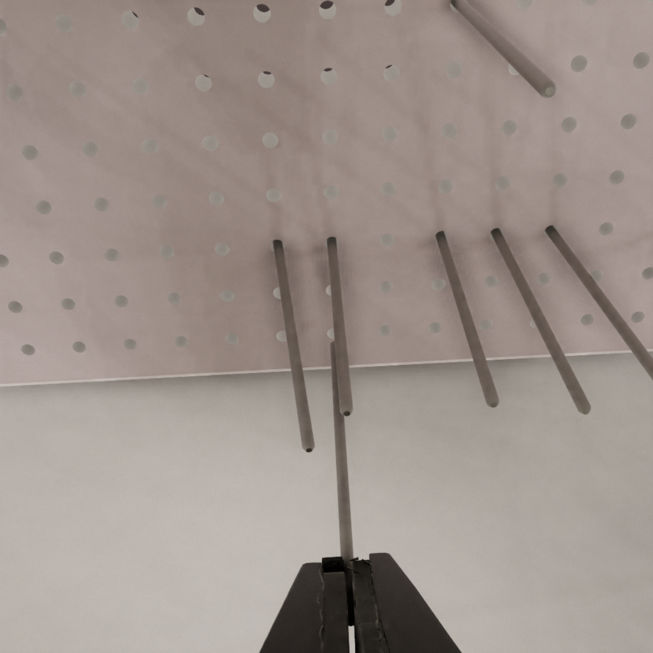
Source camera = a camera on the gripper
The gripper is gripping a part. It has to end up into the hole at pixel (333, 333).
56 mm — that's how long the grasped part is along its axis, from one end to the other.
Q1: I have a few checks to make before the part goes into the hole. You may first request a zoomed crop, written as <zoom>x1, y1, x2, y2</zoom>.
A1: <zoom>210, 290, 430, 510</zoom>
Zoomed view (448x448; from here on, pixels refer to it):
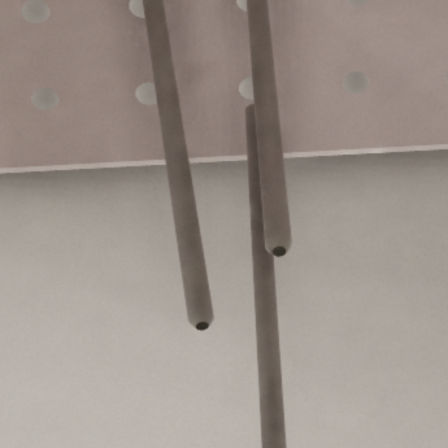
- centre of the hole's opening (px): [252, 87]
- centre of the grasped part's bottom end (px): [254, 107]
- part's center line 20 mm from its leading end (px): [263, 262]
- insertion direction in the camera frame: [-0.04, -0.55, 0.84]
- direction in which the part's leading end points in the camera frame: [-0.03, -0.59, 0.81]
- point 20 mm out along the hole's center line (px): [262, 219]
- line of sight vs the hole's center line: 33.9 degrees
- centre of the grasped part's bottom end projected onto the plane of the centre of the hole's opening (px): [250, 54]
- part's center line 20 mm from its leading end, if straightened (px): [265, 252]
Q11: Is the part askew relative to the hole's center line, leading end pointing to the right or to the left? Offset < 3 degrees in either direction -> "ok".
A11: ok
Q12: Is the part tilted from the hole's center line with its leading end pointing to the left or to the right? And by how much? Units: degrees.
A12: right, 0.7 degrees
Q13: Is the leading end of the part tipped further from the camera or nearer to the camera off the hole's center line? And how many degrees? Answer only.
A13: nearer, 3.0 degrees
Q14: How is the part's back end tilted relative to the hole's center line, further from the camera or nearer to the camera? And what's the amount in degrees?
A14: further, 3.0 degrees
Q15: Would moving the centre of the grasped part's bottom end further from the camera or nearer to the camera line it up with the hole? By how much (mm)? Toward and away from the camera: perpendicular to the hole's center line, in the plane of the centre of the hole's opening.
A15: further, 3.7 mm
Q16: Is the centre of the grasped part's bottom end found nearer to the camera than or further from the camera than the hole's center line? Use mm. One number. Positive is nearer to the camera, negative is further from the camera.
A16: 3.7
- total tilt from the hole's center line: 3.1 degrees
